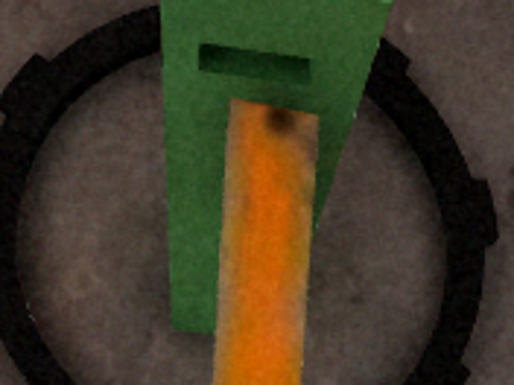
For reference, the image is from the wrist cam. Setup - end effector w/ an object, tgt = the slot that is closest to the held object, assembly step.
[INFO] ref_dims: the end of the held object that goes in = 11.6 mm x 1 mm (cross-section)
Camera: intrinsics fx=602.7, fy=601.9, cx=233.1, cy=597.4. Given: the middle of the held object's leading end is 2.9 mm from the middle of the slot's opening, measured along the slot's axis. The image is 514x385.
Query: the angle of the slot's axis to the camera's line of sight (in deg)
46°

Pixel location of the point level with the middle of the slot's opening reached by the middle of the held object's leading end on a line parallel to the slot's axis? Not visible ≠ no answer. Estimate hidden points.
(276, 85)

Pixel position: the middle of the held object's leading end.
(274, 107)

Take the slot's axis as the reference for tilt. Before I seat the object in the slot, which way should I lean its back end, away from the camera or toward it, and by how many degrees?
Toward the camera, by 6 degrees.

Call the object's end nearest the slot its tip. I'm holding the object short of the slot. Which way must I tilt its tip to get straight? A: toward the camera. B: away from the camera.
B

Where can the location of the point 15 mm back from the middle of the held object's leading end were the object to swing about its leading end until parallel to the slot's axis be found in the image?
(267, 224)

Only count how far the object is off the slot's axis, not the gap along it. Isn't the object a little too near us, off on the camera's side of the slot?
No

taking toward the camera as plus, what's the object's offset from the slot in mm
-2.5 mm

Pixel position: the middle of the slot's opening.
(256, 65)

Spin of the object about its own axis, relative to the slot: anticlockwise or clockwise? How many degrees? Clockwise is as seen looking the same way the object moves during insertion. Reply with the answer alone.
Clockwise, 7°

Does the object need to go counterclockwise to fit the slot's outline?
Yes

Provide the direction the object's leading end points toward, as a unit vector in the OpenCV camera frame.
[0.05, -1.00, -0.06]

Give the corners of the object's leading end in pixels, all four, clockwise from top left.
(230, 94), (319, 114), (317, 120), (229, 101)

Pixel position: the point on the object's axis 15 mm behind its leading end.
(267, 232)

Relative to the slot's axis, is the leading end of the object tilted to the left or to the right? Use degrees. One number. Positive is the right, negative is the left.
-1

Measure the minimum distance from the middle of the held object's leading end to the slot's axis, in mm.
3.6 mm
